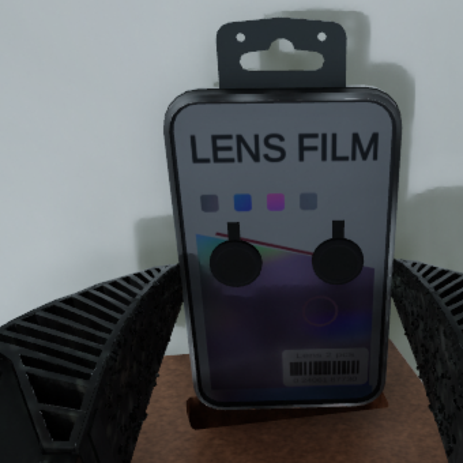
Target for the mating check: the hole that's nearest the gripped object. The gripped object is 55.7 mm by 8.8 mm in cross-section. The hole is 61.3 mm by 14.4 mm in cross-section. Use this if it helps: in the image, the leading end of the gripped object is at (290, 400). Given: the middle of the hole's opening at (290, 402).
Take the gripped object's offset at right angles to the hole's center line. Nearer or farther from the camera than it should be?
nearer

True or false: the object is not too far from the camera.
True

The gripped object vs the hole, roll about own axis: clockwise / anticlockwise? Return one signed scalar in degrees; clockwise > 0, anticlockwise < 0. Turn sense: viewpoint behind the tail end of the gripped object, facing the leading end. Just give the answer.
15

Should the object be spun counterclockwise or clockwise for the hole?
Counterclockwise

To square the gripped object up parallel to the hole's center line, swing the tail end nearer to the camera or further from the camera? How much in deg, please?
5° further

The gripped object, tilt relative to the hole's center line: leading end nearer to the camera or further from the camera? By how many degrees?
5° further

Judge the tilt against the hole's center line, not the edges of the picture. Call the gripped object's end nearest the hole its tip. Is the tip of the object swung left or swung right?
It's swung right.

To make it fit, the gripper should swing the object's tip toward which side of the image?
Left

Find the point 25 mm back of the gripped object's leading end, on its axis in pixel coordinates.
(288, 331)

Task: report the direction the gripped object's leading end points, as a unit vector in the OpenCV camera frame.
[0.00, 0.89, 0.45]

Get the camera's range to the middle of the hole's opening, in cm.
19.1 cm

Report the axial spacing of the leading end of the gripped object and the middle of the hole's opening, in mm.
2.7

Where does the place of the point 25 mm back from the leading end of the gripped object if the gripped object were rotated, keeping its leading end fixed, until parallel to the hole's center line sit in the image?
(298, 327)

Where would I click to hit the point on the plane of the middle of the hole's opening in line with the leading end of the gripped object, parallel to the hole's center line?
(289, 407)
